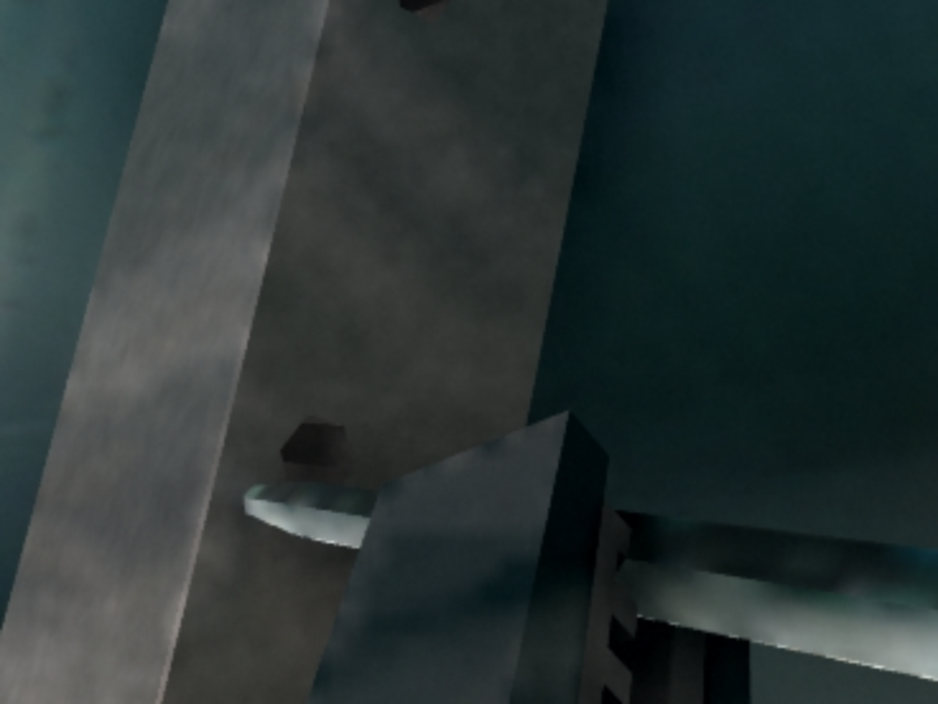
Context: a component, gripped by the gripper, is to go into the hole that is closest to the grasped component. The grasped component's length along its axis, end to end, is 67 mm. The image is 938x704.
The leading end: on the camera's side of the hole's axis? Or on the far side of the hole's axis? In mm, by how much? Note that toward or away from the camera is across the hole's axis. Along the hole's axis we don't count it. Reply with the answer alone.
6.1 mm to the camera's side
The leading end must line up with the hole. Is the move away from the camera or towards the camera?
away
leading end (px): (255, 501)
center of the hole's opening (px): (317, 459)
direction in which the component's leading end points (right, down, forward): [-0.51, 0.07, 0.86]
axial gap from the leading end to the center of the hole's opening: 1.6 mm
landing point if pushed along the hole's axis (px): (245, 499)
